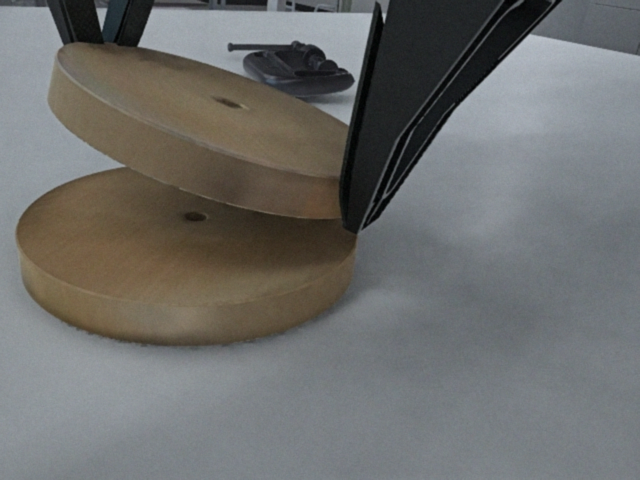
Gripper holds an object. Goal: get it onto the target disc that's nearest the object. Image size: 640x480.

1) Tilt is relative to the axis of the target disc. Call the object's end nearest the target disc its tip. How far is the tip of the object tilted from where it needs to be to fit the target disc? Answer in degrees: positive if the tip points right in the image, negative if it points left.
-15.2°
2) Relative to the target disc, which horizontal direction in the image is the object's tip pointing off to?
Left
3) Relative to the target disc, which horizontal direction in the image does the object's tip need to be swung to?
Right
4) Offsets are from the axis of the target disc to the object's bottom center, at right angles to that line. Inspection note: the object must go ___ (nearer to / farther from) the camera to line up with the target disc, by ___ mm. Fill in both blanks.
Nearer to, 9.8 mm
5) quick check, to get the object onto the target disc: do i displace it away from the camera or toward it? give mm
toward the camera, 9.8 mm
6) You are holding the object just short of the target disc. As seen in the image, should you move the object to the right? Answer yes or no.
No
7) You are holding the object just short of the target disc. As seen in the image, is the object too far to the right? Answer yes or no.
Yes
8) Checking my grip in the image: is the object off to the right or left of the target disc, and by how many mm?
Right, 6.6 mm
